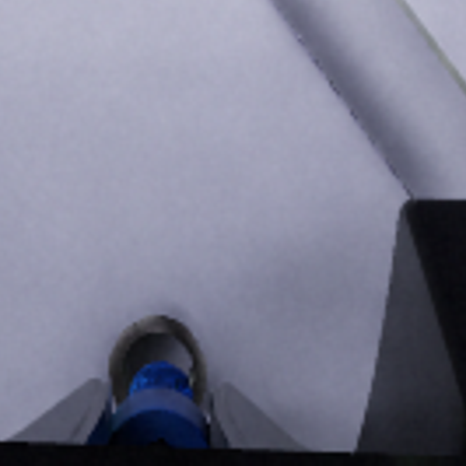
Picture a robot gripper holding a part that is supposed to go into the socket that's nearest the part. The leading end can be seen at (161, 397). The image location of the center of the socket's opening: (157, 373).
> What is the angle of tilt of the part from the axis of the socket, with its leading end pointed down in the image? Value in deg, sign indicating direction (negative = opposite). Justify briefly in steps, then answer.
Leading end at (161, 397)
10 mm back along its center line: (159, 423)
If it were straight, that would be at (159, 424)
The difference has a component of 1.4 px up in the image
At about 9.94 px/mm, that's 1.4 / 9.94 = 0.1 mm
Its rear end leans asin(0.1 / 10) = 1° that way, so its leading end points down in the image
So: 1
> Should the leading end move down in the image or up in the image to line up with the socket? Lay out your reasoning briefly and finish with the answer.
Leading end at (161, 397), socket at (157, 373)
Gap along the axis ≈ 3.6 mm
Pushed straight in, it lands at (161, 388)
Its miss has a component of 15.4 px down in the image
Scale that way ≈ 9.03 px/mm
Offset = 15.4 / 9.03 = 1.7 mm
So: up
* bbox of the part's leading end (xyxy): [128, 359, 193, 436]
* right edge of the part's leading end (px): (194, 398)
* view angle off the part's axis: 15°
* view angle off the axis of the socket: 15°
